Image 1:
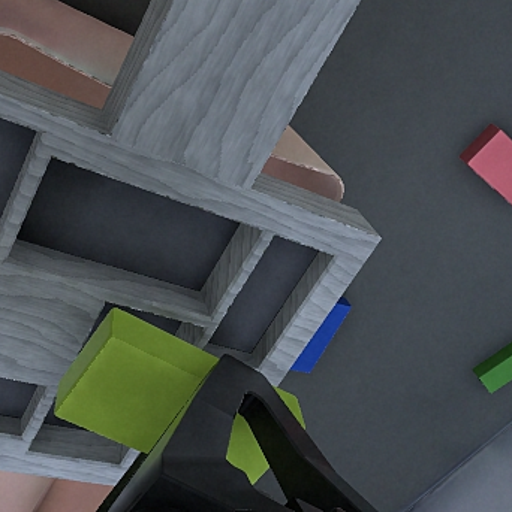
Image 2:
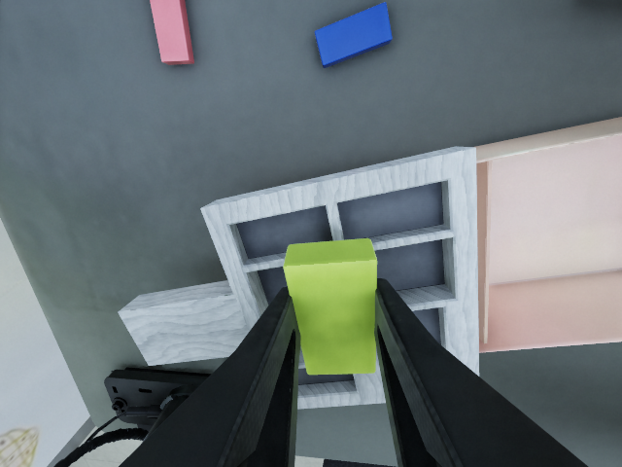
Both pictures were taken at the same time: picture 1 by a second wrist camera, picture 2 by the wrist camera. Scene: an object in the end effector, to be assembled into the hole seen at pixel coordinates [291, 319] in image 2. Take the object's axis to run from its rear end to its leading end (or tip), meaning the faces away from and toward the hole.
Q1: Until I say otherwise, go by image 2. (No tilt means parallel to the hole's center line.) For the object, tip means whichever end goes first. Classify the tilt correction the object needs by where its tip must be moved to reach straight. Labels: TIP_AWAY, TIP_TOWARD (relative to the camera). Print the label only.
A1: TIP_AWAY

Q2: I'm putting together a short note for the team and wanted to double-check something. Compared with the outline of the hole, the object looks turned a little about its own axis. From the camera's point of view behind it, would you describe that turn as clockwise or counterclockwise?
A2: Clockwise

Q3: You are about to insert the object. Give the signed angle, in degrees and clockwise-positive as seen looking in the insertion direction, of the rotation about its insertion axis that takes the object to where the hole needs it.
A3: -7°

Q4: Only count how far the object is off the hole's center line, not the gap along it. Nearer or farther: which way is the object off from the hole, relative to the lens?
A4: Nearer

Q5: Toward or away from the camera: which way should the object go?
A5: Away from the camera

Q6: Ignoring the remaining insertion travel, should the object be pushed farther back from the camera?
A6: Yes.

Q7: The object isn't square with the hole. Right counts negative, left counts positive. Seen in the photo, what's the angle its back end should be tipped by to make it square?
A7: 4°

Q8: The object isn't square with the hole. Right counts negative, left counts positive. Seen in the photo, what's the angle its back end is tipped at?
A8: -4°

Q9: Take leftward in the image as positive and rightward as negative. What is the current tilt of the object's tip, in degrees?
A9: 4°

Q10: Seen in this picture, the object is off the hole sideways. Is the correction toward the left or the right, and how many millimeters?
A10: Toward the left, 18 mm
